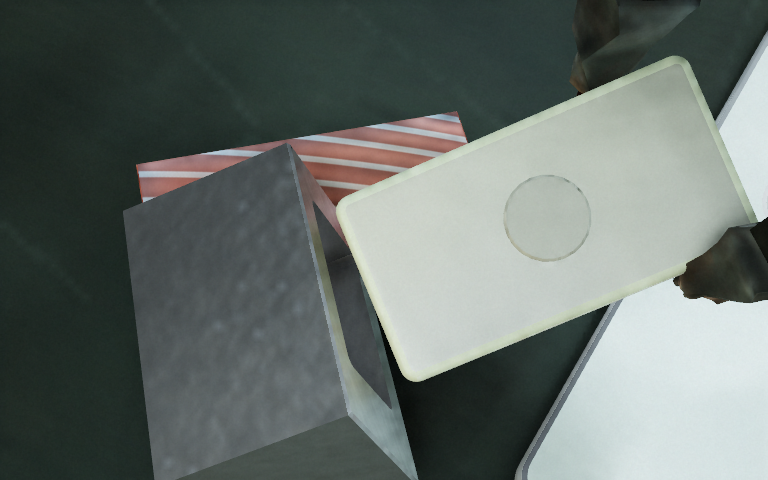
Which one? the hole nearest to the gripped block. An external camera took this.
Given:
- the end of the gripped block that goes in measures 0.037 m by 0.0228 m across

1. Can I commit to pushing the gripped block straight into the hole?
No. Tilt the gripped block's back end 8 degrees closer to the camera, pivoting on its leading end. Twist it 29 degrees clockwise, as seen from its back end. Then slide it straight in.
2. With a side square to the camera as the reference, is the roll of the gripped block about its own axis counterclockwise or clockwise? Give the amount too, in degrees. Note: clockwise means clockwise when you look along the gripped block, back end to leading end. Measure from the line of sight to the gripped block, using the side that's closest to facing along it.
3 degrees clockwise
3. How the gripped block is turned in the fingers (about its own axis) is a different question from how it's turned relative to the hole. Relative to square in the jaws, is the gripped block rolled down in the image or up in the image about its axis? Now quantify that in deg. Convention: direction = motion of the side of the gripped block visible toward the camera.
13 degrees down
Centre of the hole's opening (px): [352, 304]
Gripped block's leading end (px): [370, 295]
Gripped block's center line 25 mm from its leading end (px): [491, 246]
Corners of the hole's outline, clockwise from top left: [310, 197], [353, 254], [393, 412], [349, 363]
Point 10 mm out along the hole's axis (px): [399, 285]
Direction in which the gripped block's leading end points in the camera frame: [-0.93, 0.37, 0.01]
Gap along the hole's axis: 0.40 cm
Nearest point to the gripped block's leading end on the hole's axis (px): [371, 296]
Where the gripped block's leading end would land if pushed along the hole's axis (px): [351, 303]
